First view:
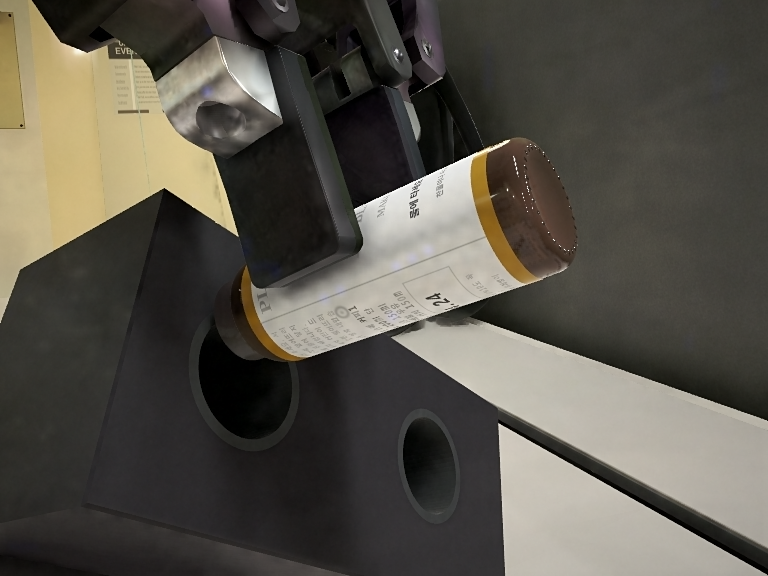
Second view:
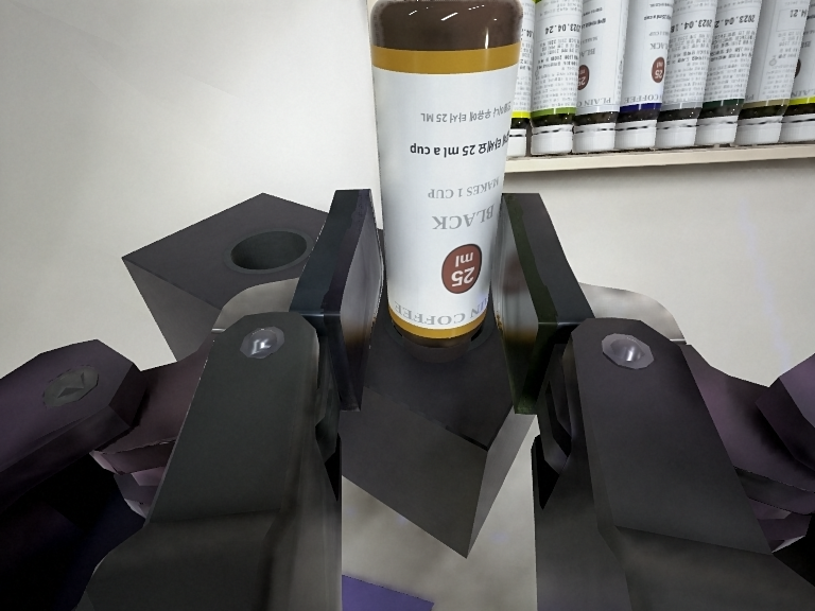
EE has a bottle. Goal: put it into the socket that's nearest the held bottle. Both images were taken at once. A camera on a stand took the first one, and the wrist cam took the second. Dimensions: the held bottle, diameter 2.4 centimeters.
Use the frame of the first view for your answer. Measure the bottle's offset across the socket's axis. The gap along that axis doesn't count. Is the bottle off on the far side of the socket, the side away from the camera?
Yes

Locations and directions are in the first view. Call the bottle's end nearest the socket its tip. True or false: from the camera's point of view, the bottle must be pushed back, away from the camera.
False

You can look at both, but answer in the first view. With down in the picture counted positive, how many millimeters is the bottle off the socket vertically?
-11.7 mm

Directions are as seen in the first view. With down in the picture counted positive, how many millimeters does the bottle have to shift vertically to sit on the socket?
11.7 mm

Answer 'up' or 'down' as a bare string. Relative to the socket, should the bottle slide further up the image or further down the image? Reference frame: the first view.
down
